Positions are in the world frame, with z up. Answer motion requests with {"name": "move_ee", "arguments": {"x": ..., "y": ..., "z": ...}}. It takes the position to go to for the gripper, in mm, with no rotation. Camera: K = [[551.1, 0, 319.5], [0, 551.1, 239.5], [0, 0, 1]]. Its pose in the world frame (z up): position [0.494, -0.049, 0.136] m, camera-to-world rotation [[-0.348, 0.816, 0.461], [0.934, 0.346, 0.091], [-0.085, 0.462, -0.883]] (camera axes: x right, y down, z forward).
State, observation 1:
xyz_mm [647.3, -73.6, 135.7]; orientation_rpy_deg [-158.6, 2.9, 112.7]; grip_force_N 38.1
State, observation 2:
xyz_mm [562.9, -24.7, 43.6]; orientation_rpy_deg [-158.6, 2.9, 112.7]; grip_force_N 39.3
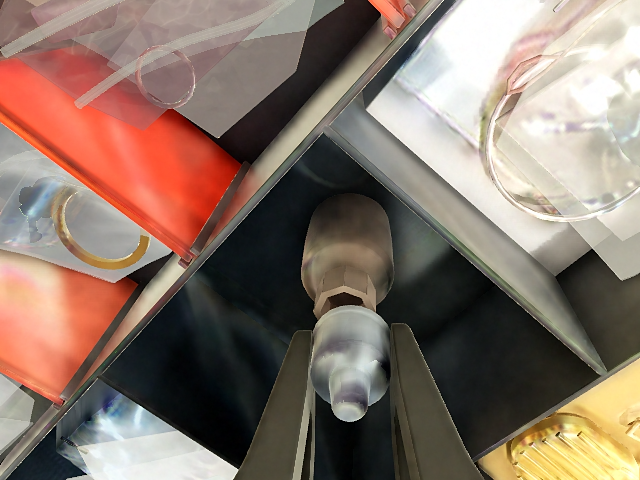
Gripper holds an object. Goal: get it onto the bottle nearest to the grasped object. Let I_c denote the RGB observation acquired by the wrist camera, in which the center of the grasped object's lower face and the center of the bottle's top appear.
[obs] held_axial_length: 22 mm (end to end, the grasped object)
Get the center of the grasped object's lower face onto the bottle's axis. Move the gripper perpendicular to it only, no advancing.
{"name": "move_ee", "arguments": {"x": 557.9, "y": -28.6, "z": 43.6}}
